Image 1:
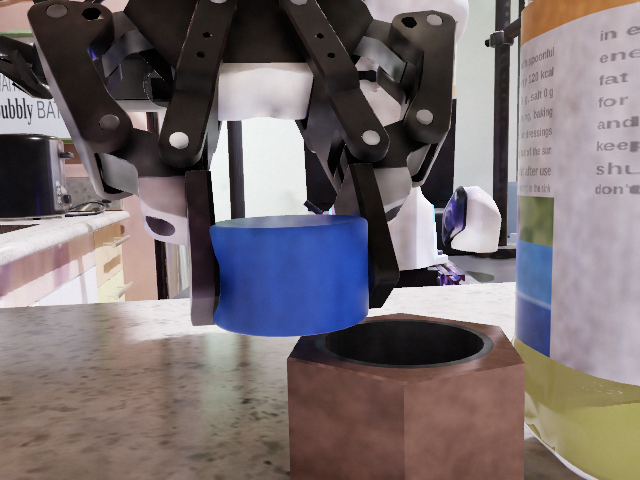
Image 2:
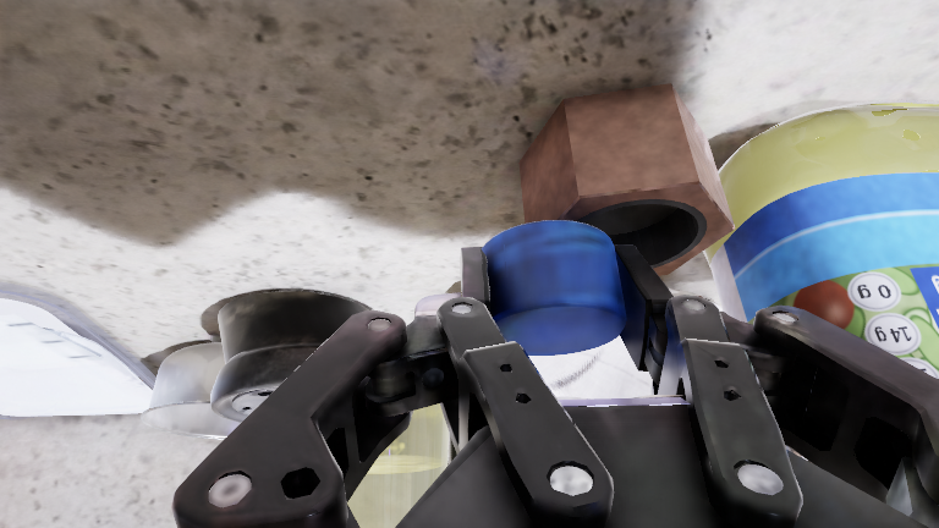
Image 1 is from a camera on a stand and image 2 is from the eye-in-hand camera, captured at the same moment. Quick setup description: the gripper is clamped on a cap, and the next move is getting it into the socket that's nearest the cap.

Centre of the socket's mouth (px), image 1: [402, 340]
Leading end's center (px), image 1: [291, 316]
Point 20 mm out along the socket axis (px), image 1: [401, 267]
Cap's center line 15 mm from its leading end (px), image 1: [288, 262]
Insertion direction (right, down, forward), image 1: [0.02, 0.99, 0.11]
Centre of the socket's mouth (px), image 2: [629, 241]
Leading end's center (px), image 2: [544, 254]
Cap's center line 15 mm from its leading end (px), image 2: [549, 298]
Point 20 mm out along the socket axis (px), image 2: [640, 296]
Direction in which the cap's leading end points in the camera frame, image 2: [-0.02, -0.88, 0.47]
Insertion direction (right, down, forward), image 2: [-0.04, -0.88, 0.48]
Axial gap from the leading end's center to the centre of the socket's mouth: 7.4 mm
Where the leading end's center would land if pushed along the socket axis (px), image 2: [542, 234]
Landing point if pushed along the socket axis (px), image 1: [291, 343]
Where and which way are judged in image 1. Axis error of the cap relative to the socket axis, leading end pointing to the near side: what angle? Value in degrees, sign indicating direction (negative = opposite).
-1
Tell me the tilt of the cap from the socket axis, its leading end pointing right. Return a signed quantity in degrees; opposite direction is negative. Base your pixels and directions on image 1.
0
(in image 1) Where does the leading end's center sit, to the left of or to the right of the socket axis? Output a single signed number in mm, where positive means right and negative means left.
-30.0
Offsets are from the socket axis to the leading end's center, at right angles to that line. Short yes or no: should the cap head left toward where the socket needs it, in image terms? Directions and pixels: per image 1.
No
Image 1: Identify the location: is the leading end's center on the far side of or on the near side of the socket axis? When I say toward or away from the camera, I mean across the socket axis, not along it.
Near side
